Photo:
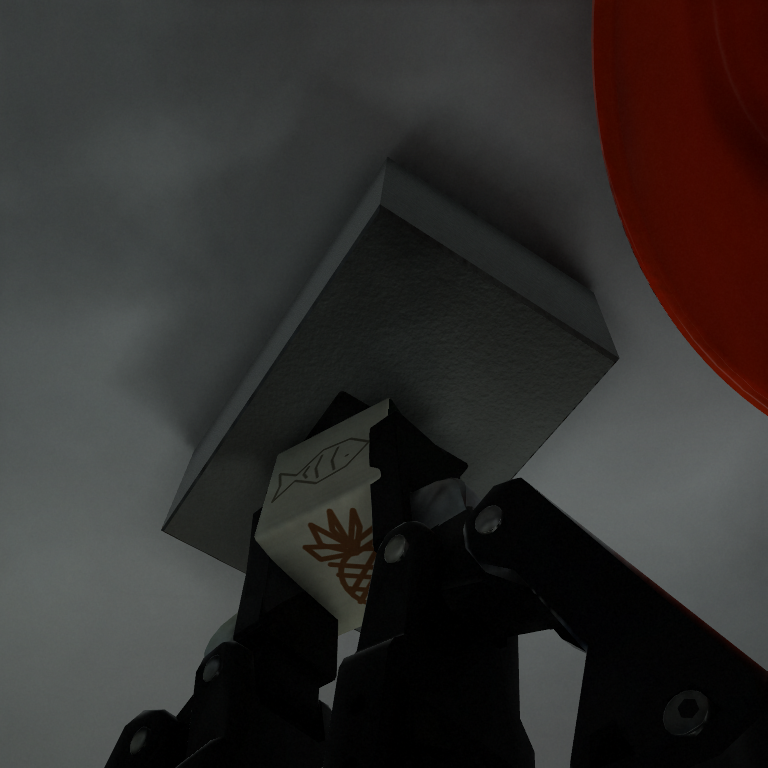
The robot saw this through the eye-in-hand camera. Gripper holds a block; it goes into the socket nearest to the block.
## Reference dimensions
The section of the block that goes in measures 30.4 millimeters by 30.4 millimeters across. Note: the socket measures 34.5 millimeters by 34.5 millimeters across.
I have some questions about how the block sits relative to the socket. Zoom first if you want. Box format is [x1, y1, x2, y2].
[180, 260, 580, 660]
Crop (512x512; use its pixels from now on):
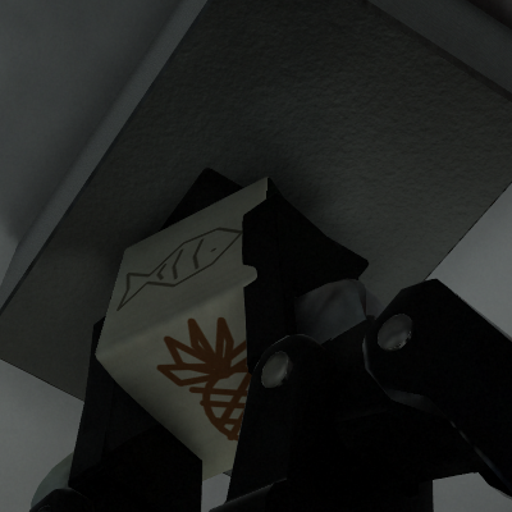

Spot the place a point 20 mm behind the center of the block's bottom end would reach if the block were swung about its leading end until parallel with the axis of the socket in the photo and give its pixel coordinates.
(233, 345)

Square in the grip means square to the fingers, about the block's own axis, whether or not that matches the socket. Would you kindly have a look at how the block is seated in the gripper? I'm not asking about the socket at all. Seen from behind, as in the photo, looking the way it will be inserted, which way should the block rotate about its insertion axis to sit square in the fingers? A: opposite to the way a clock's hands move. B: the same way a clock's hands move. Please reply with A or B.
A

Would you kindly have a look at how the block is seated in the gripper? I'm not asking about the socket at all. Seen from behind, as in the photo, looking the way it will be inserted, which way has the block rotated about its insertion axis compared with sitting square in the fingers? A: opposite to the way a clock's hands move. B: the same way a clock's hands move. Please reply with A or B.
B

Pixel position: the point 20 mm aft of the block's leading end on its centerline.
(232, 343)

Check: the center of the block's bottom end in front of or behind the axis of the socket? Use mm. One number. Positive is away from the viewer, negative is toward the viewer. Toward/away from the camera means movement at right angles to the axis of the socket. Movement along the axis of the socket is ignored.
-2.4

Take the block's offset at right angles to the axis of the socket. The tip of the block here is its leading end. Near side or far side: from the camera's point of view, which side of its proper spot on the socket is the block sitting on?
Near side

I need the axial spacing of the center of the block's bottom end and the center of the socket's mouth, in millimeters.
1.1

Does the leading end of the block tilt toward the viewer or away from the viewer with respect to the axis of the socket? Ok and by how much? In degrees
1 deg away

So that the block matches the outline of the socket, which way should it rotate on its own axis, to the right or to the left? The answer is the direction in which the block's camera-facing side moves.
Left

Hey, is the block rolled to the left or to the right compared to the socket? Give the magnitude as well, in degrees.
25 deg right

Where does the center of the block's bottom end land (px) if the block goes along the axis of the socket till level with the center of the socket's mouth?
(241, 271)

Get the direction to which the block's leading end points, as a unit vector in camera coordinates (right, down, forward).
[0.06, -0.47, 0.88]

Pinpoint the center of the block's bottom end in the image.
(240, 275)

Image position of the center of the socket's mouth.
(237, 282)

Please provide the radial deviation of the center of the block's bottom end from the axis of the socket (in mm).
2.4
